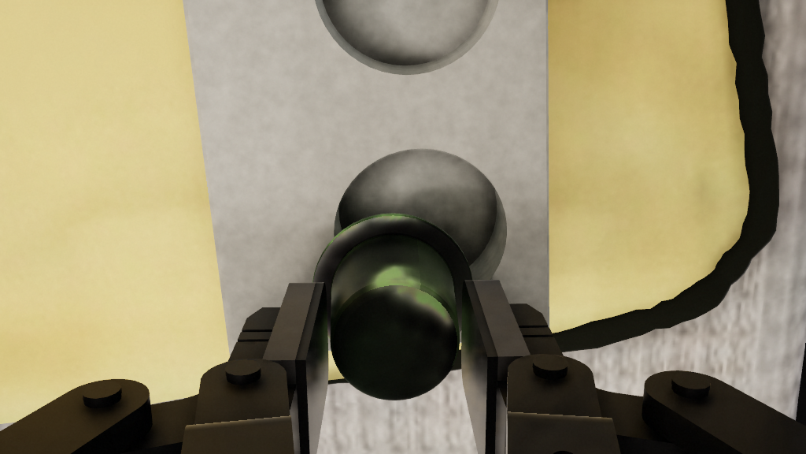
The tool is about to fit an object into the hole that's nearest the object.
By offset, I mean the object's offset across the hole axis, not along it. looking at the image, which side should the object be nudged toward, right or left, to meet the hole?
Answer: right
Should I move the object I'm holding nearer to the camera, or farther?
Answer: I should move it nearer.
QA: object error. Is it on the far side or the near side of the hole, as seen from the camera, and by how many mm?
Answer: Far side, 11.9 mm
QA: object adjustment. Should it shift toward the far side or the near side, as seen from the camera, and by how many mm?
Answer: Near side, 11.9 mm
